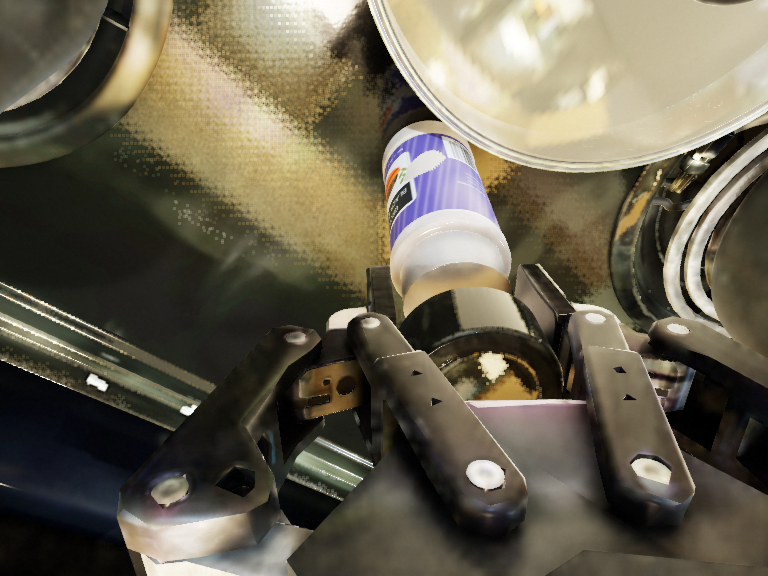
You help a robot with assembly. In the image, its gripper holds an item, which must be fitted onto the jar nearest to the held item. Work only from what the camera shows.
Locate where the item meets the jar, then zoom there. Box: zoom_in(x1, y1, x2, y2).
zoom_in(310, 210, 580, 480)
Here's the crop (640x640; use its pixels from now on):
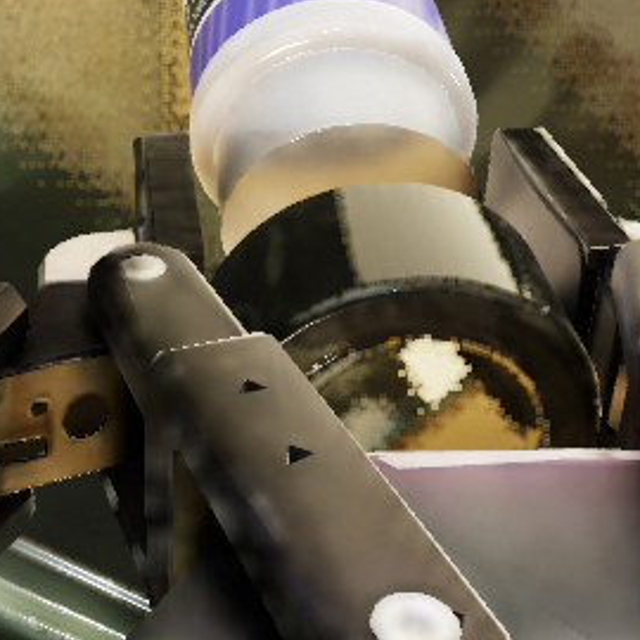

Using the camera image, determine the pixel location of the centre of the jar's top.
(350, 226)

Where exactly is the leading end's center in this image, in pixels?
(371, 331)

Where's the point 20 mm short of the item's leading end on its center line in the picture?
(404, 442)

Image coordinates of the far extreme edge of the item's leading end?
(399, 457)

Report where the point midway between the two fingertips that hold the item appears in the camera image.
(332, 190)

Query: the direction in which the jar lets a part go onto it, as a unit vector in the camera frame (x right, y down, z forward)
[-0.03, -0.67, 0.75]

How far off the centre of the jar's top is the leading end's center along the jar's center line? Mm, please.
25.6 mm

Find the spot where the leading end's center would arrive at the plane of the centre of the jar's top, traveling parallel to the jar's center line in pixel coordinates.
(342, 194)

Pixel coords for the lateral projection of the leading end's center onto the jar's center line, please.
(379, 363)

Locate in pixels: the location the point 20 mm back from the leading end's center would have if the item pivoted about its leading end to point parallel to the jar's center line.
(399, 466)

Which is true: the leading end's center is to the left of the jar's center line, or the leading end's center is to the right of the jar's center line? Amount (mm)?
Left, 0.2 mm

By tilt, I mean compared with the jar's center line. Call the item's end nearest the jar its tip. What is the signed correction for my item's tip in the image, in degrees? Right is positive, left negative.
3°

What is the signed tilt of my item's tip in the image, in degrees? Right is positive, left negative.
-3°

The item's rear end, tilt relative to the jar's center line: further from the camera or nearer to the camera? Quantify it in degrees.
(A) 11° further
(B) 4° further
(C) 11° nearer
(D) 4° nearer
C

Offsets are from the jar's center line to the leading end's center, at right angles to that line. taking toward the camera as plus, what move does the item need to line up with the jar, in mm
-6.5 mm
